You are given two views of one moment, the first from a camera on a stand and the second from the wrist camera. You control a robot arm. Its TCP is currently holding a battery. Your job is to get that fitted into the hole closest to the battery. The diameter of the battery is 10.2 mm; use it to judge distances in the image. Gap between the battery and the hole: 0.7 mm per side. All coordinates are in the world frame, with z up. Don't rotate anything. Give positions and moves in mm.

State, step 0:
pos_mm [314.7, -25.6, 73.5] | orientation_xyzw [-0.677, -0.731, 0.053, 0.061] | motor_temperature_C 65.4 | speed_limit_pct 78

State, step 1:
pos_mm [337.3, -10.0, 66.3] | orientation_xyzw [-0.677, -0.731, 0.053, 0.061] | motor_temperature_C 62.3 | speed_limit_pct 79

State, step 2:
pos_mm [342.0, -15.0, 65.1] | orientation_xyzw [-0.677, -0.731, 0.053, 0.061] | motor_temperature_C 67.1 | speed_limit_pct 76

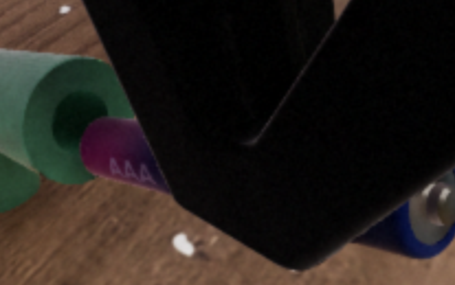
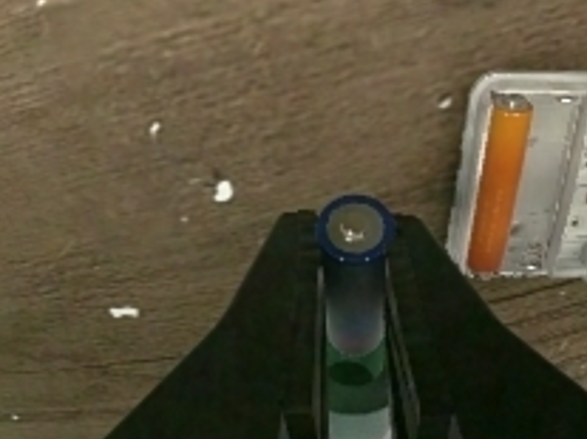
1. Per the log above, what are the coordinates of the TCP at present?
[342.0, -15.0, 65.1]
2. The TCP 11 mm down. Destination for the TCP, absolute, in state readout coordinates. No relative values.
[342.0, -15.0, 54.1]
